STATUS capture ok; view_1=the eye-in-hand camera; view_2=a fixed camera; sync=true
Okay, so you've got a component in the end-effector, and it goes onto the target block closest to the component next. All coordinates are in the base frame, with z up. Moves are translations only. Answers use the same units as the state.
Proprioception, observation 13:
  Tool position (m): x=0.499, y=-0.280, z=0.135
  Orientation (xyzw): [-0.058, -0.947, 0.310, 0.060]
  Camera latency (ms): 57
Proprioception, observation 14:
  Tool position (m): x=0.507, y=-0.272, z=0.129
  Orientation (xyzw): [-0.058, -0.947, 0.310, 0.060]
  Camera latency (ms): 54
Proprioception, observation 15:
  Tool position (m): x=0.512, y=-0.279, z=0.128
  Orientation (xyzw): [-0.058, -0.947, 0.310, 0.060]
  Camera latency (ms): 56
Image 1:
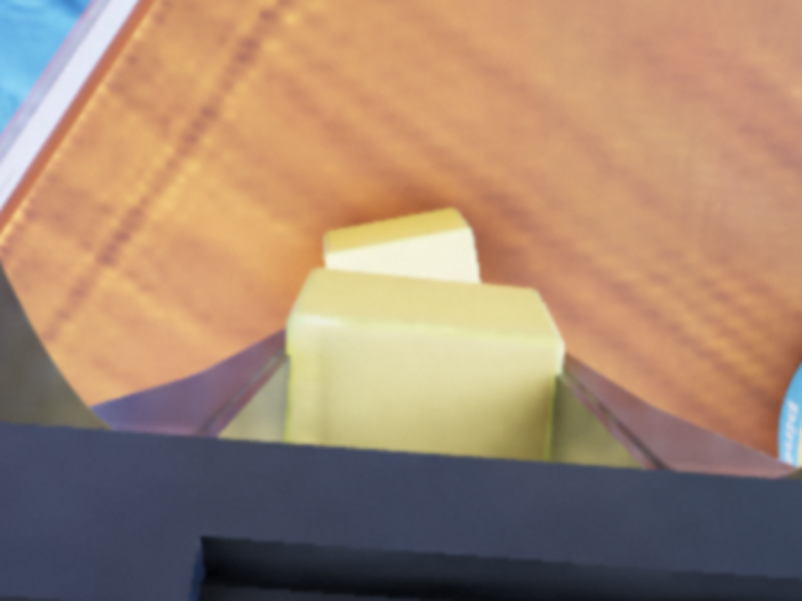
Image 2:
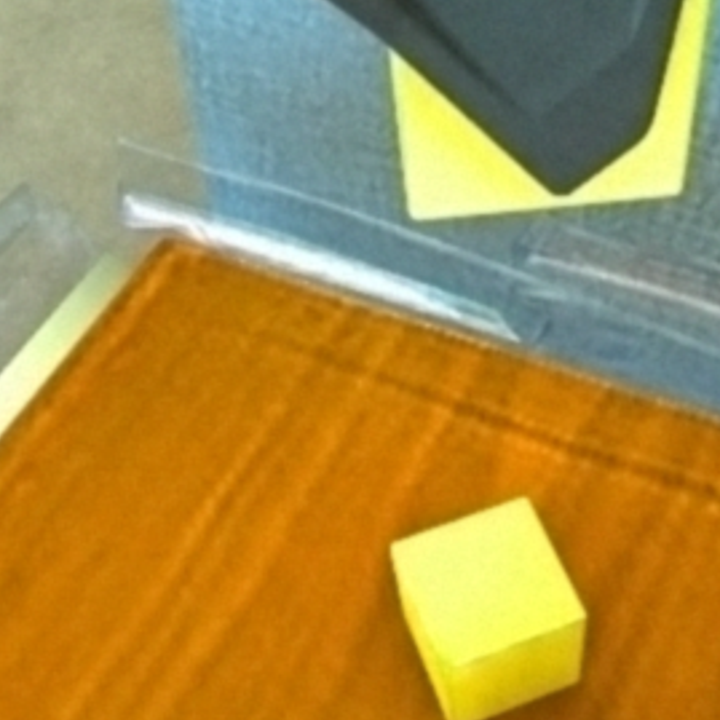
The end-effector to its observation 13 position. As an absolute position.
x=0.499, y=-0.280, z=0.135

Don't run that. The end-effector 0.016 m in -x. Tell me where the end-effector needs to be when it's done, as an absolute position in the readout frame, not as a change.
x=0.496, y=-0.279, z=0.128
